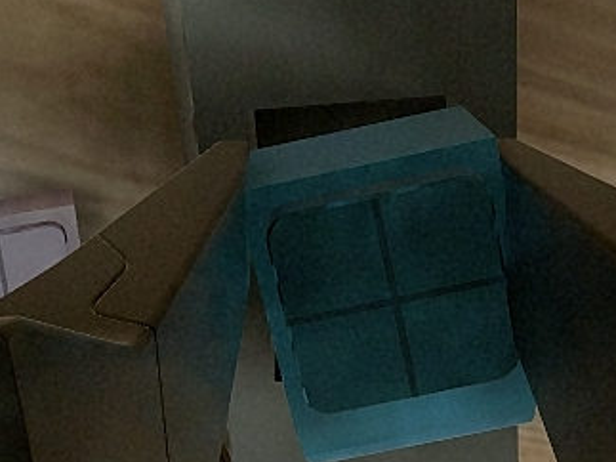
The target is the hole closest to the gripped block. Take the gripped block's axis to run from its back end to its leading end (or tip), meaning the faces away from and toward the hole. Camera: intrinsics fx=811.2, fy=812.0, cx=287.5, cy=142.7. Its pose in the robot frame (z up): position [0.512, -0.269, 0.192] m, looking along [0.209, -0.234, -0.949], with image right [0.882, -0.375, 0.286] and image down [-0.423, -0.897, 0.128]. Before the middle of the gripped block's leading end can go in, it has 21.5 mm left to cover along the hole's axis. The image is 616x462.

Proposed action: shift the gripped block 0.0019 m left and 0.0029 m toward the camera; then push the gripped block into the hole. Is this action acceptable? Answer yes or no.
No. That move goes the wrong way. Turn the gripped block 8° clockwise, as seen from its back end. Shift the gripped block 0.0019 m left and 0.0029 m away from the camera. Then push it straight in.
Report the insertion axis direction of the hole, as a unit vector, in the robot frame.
[0.32, 0.01, -0.95]
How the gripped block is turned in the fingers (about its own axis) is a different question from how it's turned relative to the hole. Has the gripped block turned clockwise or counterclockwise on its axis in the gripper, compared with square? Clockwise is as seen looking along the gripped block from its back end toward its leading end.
Counterclockwise
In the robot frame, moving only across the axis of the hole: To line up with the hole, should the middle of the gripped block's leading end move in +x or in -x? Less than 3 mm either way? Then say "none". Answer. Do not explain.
none
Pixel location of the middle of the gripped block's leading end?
(383, 281)
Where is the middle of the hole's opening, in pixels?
(362, 245)
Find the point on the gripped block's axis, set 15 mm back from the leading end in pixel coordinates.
(397, 327)
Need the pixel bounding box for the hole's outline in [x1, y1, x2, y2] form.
[248, 93, 467, 381]
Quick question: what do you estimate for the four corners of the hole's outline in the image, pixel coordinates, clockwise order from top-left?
(248, 110), (461, 93), (467, 368), (274, 381)
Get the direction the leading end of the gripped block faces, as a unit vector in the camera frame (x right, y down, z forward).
[-0.01, -0.24, 0.97]
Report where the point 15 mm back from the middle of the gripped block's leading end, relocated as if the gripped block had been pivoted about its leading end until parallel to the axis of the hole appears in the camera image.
(396, 331)
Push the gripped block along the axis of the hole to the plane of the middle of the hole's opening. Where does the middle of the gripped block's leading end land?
(369, 227)
